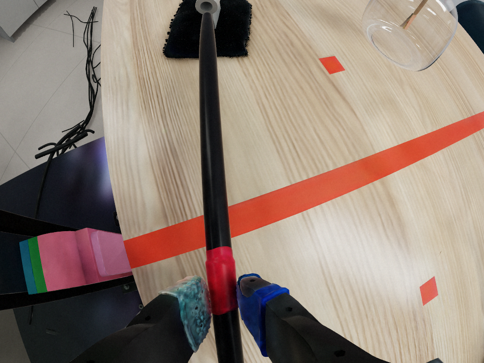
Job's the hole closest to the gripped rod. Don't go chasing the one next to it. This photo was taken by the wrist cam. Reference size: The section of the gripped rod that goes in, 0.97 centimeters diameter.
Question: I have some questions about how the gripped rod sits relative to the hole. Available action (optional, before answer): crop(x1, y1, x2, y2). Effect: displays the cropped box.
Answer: crop(150, 0, 250, 100)
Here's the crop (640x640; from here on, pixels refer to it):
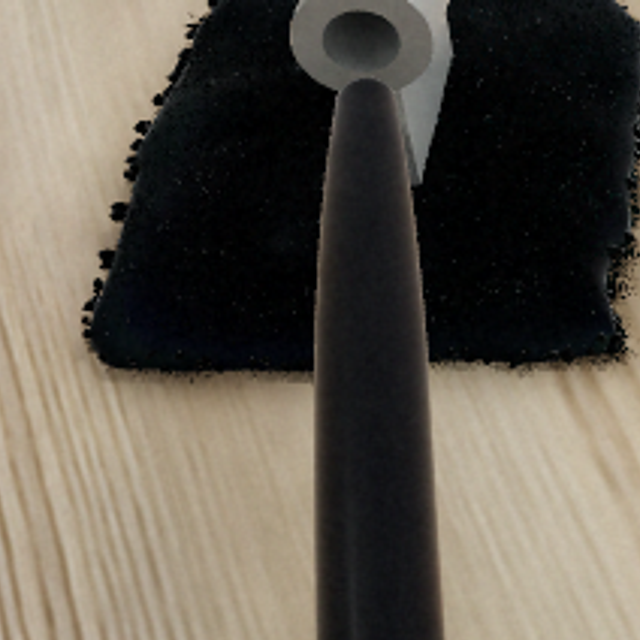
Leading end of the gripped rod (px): (365, 92)
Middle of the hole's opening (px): (361, 41)
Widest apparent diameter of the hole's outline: 79 px
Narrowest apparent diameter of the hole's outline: 60 px
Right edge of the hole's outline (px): (399, 51)
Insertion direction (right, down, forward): [0.08, -0.96, 0.27]
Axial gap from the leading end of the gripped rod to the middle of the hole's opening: 15.8 mm
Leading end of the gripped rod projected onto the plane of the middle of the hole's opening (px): (386, 28)
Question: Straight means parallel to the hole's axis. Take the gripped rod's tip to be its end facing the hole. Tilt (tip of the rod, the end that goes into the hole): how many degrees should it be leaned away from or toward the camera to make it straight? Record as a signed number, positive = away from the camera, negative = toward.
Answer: -6°
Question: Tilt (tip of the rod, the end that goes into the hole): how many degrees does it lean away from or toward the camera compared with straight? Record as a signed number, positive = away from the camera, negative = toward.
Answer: 6°
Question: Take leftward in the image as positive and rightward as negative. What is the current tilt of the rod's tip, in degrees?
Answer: 9°
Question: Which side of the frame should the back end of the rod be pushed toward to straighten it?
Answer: Left
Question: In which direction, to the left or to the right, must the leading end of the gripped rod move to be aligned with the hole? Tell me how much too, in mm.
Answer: 2.7 mm left
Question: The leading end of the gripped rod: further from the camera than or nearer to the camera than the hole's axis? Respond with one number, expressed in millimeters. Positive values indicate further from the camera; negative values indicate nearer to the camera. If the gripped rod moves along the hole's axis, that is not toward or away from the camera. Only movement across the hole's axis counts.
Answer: -3.2
